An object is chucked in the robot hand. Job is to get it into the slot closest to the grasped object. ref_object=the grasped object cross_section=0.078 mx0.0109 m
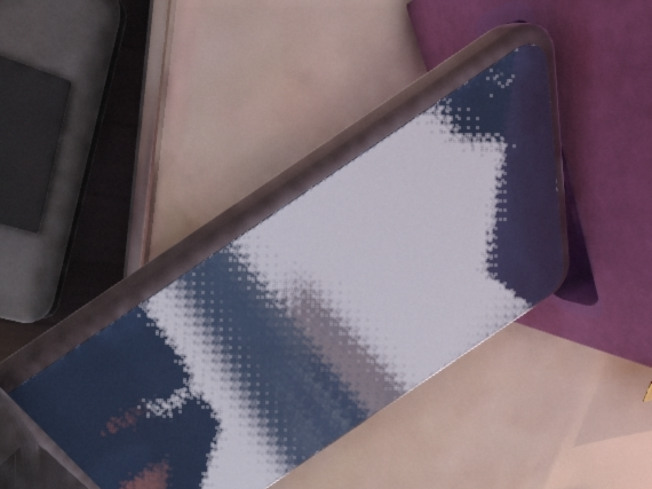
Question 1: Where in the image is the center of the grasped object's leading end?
[550, 164]
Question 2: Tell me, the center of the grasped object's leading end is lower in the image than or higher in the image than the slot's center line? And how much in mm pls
higher, 2.1 mm
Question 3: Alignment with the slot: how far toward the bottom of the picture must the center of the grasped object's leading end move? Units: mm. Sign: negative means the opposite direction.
2.1
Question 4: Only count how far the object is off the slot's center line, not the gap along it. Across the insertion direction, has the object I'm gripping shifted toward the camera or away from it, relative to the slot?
It has shifted toward the camera.
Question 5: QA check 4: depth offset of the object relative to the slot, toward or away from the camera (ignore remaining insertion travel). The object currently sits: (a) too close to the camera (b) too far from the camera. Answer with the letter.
a
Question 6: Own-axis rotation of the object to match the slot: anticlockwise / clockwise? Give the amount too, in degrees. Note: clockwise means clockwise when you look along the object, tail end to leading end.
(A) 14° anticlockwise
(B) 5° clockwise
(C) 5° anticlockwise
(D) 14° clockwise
A
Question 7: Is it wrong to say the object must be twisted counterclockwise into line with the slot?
No
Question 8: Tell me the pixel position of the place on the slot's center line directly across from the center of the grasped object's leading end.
[529, 187]
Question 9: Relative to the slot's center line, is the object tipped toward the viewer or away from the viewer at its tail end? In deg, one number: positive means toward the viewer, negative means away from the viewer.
-3
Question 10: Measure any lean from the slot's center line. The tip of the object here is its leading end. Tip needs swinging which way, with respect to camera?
Away from the camera.
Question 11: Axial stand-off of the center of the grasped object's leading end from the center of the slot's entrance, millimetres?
4.8 mm
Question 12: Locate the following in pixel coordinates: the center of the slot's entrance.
[543, 178]
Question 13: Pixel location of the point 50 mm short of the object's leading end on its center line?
[389, 273]
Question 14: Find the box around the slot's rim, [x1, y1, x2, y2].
[479, 14, 601, 309]
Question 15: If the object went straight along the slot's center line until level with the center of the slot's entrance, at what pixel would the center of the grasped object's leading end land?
[565, 155]
